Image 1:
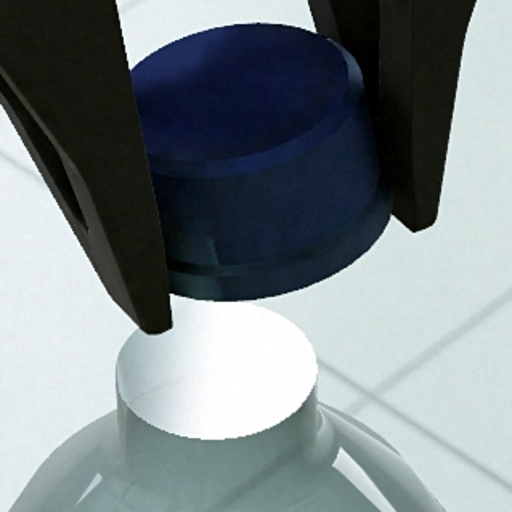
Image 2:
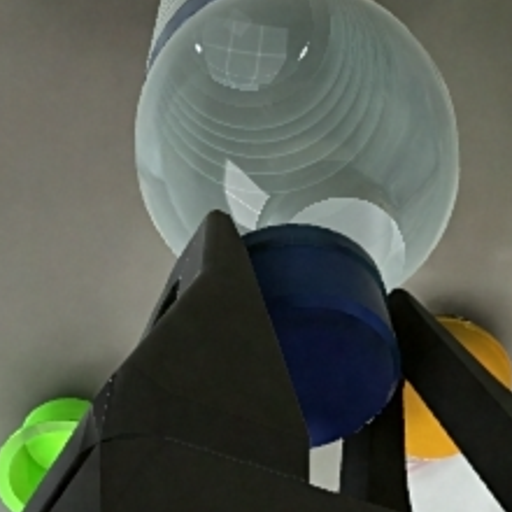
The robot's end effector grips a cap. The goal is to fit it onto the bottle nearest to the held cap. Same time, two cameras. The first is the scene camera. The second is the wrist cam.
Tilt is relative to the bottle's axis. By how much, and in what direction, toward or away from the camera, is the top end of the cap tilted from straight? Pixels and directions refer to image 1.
6° away from the camera
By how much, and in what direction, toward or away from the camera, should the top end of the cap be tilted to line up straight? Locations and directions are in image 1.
6° toward the camera
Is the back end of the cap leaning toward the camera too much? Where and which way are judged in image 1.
No
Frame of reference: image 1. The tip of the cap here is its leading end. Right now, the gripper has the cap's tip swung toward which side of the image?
Right
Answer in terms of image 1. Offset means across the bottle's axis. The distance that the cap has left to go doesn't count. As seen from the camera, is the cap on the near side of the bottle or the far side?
far
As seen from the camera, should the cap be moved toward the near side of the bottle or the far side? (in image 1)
near
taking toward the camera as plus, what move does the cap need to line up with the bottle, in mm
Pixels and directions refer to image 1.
+10.5 mm
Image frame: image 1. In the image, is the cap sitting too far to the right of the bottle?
Yes
